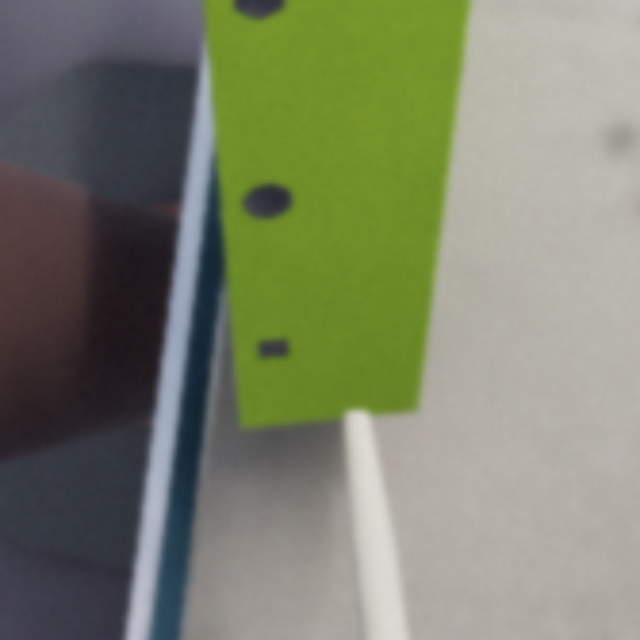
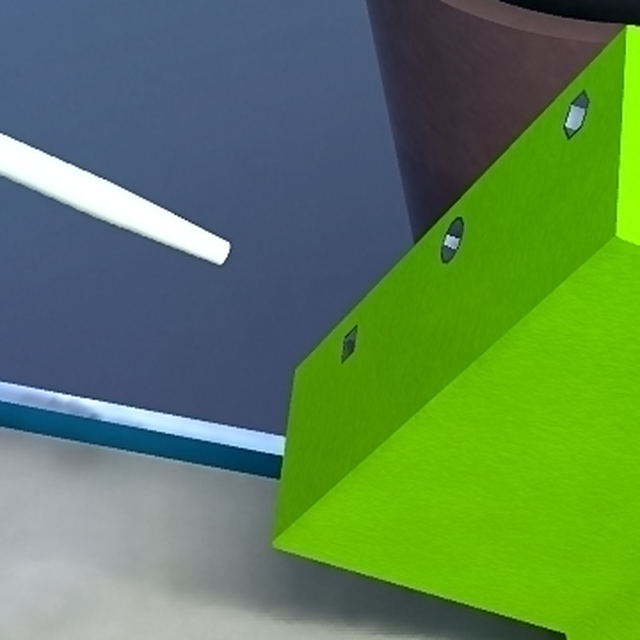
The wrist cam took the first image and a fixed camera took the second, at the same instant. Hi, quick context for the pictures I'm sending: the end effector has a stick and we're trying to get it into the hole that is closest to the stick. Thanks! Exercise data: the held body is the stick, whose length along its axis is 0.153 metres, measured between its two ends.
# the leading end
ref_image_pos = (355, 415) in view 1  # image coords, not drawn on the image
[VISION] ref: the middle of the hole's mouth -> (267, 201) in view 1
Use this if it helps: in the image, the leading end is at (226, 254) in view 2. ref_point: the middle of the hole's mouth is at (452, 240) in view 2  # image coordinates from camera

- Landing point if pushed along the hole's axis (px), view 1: (325, 239)
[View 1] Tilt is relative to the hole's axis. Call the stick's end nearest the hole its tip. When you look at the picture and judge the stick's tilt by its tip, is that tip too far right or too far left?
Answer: The tip is too far right.
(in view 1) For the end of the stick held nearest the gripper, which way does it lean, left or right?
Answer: left
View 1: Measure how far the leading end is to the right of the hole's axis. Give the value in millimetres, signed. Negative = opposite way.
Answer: 6.8
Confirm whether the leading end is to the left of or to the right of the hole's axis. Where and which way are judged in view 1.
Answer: Right
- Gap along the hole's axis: 27.7 mm
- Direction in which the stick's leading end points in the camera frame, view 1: [-0.04, -0.65, 0.76]
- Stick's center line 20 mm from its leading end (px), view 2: (90, 194)
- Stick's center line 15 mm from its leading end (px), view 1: (369, 525)
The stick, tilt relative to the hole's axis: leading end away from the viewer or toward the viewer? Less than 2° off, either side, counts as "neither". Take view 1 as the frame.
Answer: Away
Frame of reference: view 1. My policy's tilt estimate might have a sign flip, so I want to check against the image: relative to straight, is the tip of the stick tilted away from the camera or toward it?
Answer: The tip is tilted away from the camera.
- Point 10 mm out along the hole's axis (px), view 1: (275, 260)
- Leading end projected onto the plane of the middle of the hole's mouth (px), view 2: (418, 317)
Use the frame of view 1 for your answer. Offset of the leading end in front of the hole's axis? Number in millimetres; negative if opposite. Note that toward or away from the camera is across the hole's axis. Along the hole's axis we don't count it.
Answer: -9.3
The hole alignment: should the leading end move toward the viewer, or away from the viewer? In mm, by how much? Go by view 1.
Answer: Toward, 9.3 mm
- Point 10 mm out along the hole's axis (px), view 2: (383, 217)
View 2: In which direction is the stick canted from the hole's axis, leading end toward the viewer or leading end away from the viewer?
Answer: Away
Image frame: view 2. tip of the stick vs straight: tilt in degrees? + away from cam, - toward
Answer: +4°
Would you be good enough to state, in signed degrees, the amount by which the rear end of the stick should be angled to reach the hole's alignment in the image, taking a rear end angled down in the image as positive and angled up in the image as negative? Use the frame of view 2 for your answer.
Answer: +6°
